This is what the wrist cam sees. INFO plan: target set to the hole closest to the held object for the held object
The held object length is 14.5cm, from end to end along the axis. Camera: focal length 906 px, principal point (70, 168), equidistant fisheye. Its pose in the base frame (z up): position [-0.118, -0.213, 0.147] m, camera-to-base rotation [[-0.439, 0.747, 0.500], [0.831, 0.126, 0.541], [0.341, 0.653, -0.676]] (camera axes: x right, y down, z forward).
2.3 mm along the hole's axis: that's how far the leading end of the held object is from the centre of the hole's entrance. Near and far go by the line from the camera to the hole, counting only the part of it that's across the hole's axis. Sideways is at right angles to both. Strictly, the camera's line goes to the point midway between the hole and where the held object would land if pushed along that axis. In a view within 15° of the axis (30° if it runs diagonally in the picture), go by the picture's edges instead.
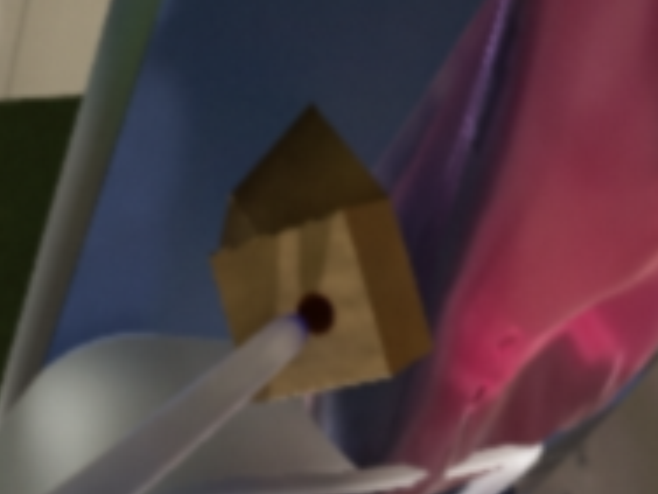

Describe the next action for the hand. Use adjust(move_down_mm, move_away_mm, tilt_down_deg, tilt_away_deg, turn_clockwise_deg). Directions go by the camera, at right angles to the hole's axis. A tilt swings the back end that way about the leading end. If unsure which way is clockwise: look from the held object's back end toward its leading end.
adjust(-1.1, -4.8, -9, 5, 0)
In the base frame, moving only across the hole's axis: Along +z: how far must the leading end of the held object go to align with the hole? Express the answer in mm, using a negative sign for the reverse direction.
0.9
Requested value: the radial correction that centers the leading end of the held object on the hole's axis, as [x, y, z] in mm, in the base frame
[-4.9, 0.3, 0.9]
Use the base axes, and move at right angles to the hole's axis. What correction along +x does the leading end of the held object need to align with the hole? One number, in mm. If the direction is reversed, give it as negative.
-4.9
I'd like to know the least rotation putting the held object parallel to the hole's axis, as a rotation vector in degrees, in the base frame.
[10, 0, 1]
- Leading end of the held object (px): (295, 327)
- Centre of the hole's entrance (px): (315, 313)
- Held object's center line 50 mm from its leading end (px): (190, 417)
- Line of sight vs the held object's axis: 29.6 deg
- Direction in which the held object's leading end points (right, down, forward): [0.58, -0.18, 0.79]
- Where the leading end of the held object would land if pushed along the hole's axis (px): (300, 325)
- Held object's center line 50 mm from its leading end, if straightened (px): (156, 383)
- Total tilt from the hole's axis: 10.3 deg
